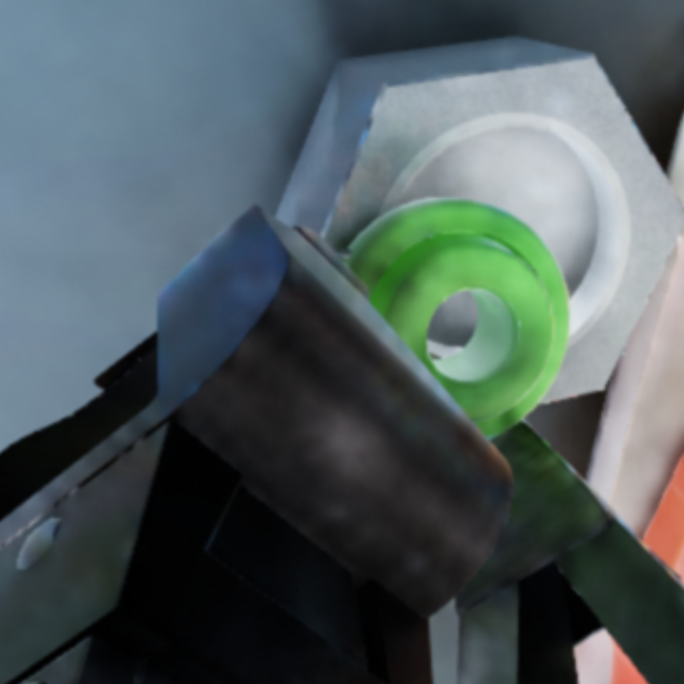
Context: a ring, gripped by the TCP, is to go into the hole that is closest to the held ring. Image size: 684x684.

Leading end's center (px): (438, 319)
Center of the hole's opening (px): (504, 251)
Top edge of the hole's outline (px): (508, 123)
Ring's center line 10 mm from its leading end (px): (463, 332)
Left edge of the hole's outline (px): (380, 262)
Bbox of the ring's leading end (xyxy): [319, 197, 548, 435]
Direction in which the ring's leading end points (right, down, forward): [-0.32, -0.14, 0.94]
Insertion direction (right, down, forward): [-0.28, -0.31, 0.91]
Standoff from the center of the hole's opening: 8.6 mm
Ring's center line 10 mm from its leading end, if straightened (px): (460, 345)
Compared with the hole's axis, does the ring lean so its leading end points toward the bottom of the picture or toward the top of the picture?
Down
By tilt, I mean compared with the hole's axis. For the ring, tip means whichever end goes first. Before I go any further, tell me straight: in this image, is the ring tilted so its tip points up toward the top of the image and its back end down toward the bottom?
No
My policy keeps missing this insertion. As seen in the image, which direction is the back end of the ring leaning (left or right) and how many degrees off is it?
Right, 2.7 degrees
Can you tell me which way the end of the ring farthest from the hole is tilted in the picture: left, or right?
Right
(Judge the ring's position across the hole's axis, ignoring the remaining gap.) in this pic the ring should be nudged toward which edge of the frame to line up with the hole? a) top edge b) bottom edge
a
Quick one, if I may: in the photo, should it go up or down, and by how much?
Up, 6.4 mm
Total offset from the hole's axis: 14.7 mm
